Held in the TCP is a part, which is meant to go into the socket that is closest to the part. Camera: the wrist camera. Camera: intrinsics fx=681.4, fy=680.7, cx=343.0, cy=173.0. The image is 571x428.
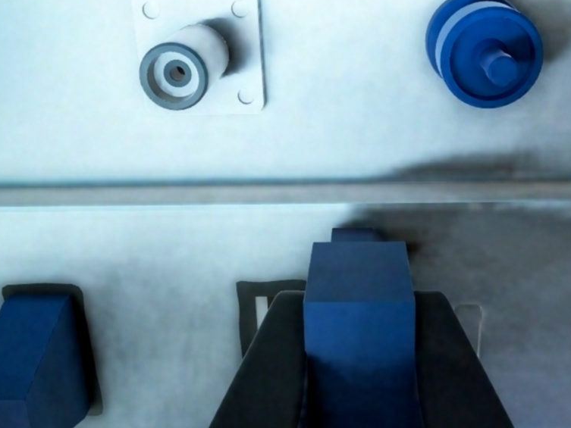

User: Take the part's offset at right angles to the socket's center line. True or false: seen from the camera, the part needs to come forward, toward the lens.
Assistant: False
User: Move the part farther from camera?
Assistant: Yes
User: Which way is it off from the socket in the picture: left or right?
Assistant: Right
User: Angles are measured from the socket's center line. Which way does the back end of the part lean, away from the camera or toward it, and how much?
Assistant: Toward the camera, 4 degrees.
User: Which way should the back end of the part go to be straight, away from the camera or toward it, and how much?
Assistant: Away from the camera, 4 degrees.
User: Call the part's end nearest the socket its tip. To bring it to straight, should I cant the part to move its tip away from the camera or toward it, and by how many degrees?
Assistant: Tip toward the camera, 4°
